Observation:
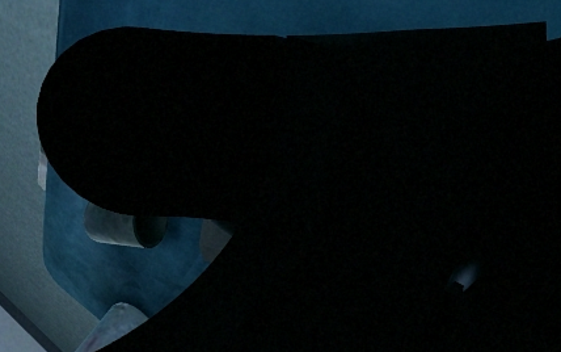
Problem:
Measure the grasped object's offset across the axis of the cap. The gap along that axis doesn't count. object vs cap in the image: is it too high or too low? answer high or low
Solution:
low
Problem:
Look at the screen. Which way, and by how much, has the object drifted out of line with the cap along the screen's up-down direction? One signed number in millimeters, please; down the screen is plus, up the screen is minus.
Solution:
+4.7 mm
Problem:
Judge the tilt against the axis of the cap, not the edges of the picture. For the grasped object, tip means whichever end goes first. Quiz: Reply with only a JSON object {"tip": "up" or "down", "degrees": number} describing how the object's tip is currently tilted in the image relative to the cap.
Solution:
{"tip": "up", "degrees": 7}
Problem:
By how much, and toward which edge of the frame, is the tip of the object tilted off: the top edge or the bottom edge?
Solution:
7° toward the top edge
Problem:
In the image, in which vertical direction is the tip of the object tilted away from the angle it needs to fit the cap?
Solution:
Up
